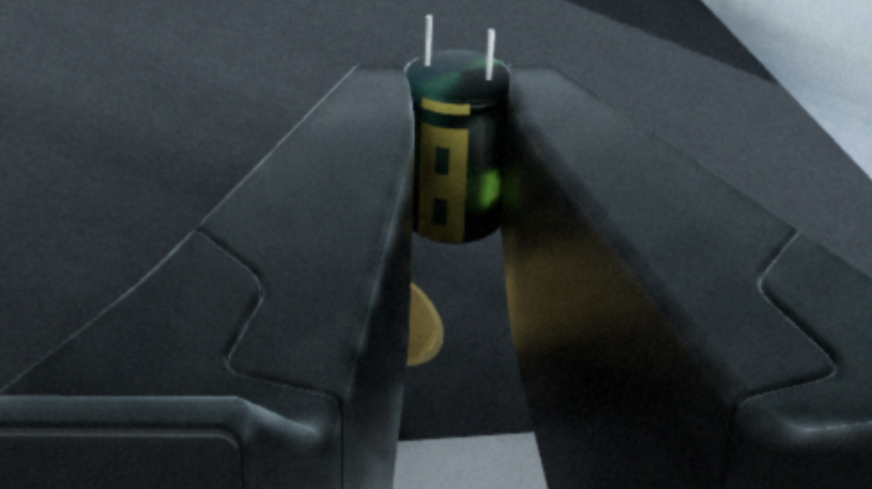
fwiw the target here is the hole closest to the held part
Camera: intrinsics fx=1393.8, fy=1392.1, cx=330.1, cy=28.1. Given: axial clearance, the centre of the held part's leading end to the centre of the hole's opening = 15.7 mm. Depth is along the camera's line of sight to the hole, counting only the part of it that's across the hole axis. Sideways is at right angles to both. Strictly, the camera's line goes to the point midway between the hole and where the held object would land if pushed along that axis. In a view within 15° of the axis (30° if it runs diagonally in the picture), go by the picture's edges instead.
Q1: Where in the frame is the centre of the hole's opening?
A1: [377, 310]

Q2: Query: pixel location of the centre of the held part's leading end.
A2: [451, 217]

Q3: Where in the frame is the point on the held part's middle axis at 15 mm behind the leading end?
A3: [458, 51]

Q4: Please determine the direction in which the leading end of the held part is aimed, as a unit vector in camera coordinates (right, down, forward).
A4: [0.00, 0.89, 0.45]

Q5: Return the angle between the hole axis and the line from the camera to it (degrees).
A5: 53°

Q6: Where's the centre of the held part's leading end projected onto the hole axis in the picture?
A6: [455, 179]

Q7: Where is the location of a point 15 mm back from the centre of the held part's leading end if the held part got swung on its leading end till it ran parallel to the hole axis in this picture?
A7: [539, 72]

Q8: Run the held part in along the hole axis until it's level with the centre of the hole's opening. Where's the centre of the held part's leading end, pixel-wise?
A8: [370, 351]

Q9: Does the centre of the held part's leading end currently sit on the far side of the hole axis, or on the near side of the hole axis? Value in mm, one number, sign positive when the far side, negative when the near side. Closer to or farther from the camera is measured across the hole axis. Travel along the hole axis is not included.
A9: -5

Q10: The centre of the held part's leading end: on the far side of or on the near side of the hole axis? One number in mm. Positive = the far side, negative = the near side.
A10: -5

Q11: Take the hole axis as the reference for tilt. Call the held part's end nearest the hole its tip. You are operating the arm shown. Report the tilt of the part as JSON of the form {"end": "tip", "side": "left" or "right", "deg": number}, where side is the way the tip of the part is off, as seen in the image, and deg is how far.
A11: {"end": "tip", "side": "right", "deg": 23}

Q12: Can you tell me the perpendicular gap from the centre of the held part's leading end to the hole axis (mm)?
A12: 6 mm
